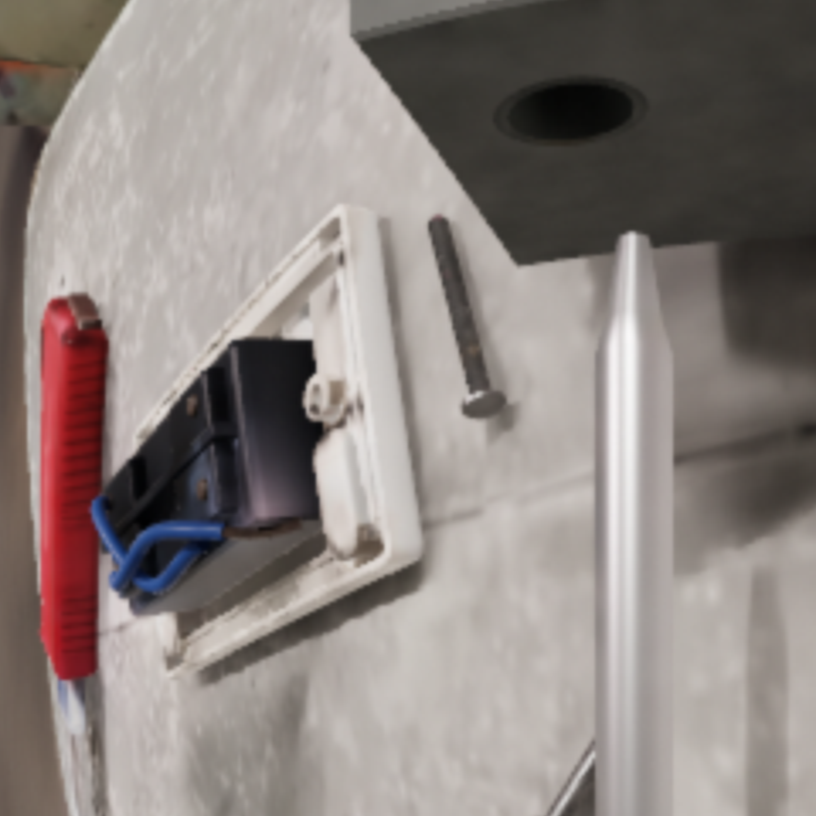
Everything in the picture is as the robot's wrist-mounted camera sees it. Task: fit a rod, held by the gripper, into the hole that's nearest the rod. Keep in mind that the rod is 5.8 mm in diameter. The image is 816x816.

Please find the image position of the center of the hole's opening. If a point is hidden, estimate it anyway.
x=571, y=113

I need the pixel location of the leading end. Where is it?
x=633, y=239

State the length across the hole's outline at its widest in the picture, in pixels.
126 px

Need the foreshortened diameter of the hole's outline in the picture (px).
56 px

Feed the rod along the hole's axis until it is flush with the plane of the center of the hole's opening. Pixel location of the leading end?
x=618, y=109

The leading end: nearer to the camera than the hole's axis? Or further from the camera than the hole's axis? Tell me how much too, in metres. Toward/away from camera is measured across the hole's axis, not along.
further, 0.0002 m

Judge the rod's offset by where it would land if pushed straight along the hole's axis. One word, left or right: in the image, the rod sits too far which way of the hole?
right

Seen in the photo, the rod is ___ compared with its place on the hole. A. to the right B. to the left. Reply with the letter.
A

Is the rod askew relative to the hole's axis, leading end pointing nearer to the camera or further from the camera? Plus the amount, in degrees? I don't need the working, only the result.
further, 2 deg

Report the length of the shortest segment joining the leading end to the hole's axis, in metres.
0.0037 m
